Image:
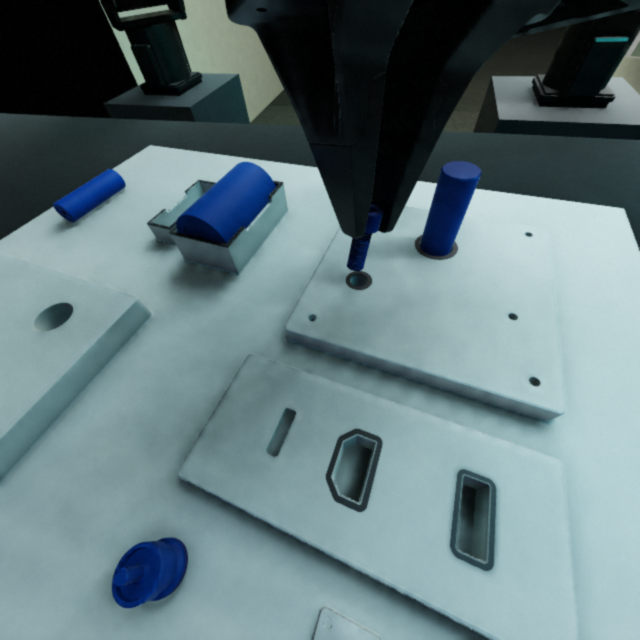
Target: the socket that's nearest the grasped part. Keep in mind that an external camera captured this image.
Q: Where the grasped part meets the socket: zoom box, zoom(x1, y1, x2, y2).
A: zoom(310, 210, 410, 310)
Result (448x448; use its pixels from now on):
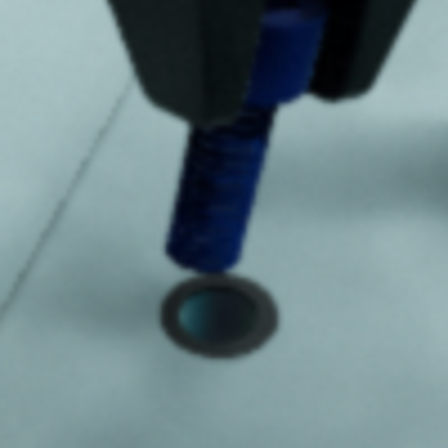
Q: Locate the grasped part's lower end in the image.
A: (201, 255)
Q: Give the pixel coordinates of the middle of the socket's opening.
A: (218, 314)
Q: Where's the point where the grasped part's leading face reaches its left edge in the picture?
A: (164, 248)
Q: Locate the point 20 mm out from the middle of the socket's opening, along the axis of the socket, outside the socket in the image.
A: (229, 172)
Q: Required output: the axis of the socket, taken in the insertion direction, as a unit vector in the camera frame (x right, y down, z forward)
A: [0.06, 0.59, 0.81]
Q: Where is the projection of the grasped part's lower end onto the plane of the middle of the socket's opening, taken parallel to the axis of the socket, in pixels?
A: (199, 302)
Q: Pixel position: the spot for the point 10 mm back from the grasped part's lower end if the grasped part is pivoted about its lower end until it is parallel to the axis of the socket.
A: (205, 182)
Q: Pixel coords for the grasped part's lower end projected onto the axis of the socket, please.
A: (222, 266)
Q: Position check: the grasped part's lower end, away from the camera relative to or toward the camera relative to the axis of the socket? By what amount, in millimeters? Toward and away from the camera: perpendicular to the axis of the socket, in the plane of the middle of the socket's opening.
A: 2 mm away
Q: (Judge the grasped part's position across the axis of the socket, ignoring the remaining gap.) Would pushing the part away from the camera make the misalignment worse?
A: Yes
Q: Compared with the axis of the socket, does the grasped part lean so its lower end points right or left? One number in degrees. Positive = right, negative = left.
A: -8.2
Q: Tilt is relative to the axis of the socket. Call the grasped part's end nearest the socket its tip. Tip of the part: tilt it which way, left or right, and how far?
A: 8.2° to the right
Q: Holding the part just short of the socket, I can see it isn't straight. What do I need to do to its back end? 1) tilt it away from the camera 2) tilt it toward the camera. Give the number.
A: 2
